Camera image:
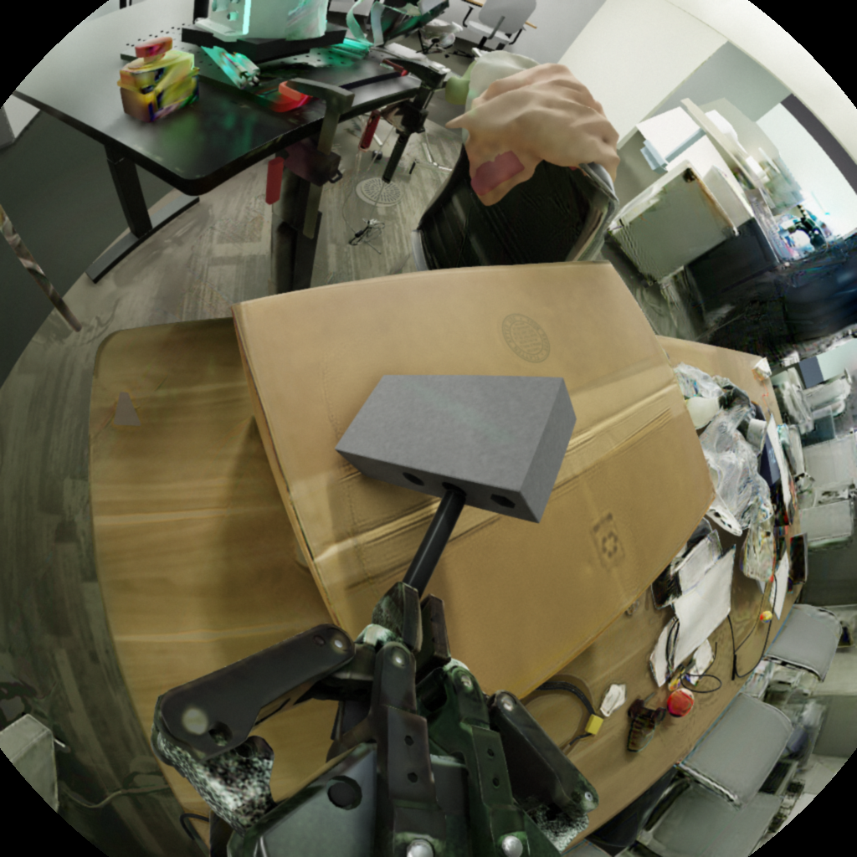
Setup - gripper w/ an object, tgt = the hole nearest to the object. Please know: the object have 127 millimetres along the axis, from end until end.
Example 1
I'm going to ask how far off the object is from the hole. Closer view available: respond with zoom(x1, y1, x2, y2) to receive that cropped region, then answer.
zoom(400, 440, 530, 570)
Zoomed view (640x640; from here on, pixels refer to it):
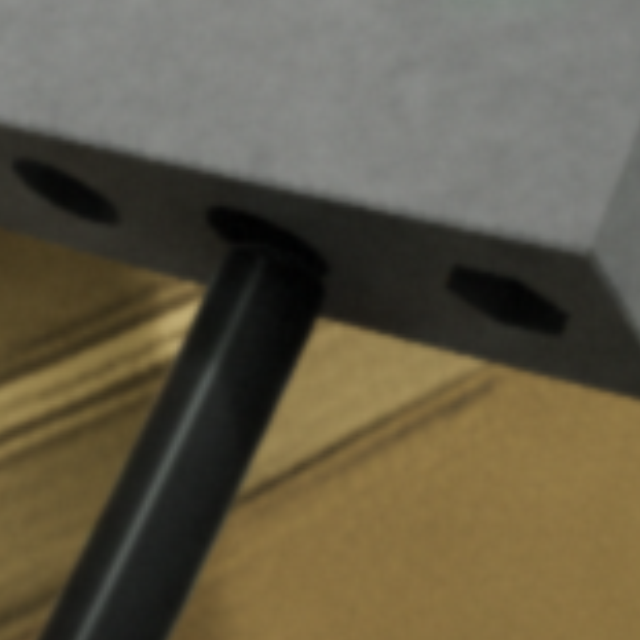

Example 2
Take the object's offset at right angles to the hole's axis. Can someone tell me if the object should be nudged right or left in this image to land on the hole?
It should be nudged left.

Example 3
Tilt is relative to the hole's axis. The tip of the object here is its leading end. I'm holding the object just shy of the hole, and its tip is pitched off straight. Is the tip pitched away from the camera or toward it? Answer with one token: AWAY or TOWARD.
AWAY

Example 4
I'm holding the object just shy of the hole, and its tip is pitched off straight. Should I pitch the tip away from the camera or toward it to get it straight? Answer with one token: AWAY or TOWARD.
TOWARD
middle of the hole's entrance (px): (267,243)
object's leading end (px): (281,263)
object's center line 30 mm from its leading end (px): (149,546)
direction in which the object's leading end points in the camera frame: [0.42, -0.78, 0.47]
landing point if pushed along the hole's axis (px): (284,257)
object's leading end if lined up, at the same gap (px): (264,249)
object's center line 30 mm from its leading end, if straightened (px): (137,544)
